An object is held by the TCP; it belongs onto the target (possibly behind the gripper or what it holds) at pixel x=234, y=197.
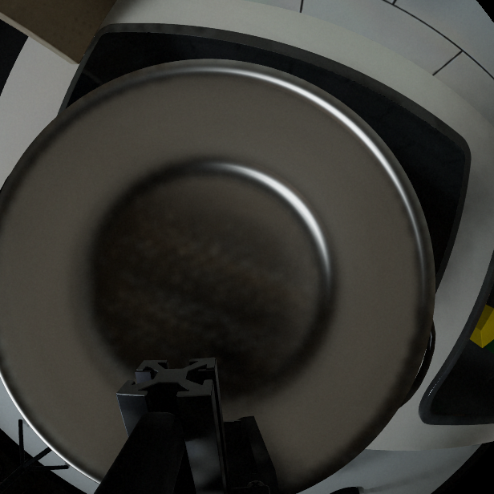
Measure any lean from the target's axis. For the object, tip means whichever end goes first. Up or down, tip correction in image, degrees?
Up 16°
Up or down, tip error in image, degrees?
Down 16°
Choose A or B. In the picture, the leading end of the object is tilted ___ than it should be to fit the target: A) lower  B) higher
A
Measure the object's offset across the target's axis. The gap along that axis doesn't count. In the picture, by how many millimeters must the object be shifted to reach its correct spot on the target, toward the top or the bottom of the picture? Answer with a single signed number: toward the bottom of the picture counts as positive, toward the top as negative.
-37 mm
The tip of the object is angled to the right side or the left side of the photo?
It is angled to the left side.
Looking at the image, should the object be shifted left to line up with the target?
No
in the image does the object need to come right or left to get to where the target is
right
